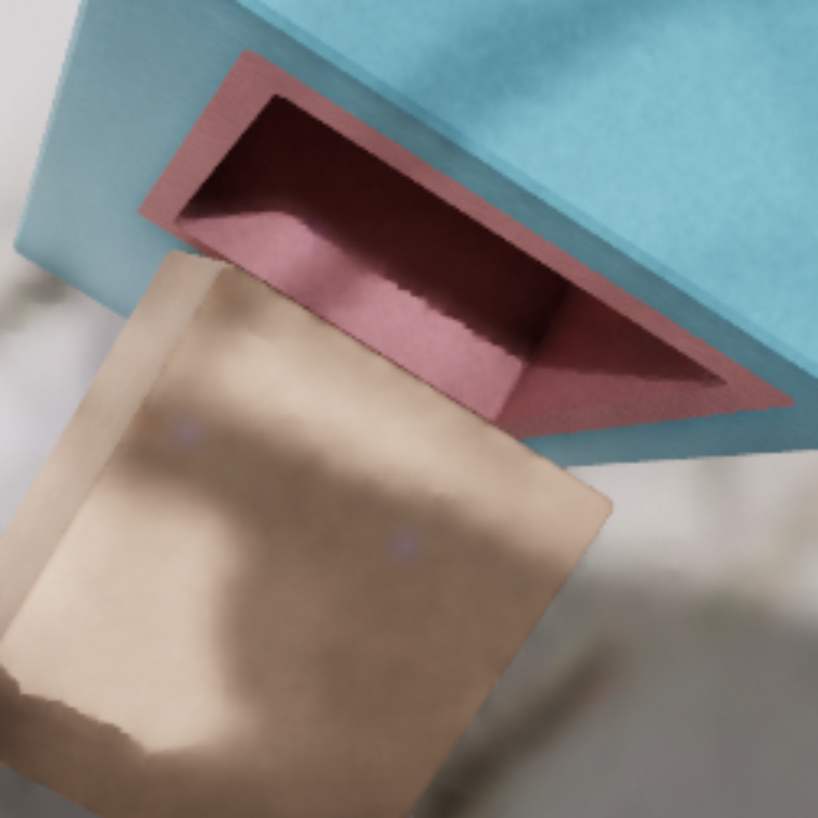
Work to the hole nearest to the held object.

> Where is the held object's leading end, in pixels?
x=366, y=358
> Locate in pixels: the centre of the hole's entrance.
x=406, y=290
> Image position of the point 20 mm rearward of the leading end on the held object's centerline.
x=263, y=523
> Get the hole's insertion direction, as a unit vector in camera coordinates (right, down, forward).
[0.50, -0.87, 0.02]
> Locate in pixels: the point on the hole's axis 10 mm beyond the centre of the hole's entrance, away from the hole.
x=354, y=381
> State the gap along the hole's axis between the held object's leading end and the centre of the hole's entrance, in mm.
5.0
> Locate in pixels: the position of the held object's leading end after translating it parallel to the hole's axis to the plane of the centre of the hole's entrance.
x=390, y=316
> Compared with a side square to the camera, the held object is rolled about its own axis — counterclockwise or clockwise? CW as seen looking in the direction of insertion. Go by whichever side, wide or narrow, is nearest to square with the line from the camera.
Clockwise
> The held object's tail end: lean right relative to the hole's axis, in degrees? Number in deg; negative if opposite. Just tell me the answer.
-2
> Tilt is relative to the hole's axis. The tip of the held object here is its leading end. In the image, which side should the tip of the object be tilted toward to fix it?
Left
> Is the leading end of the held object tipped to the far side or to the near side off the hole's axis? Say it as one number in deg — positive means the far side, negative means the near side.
-12
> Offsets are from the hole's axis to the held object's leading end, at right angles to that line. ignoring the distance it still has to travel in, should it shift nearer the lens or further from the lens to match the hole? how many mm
nearer the lens, 10.5 mm
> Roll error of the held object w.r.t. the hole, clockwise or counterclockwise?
Clockwise
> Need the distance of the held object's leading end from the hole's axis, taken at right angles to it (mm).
10.5
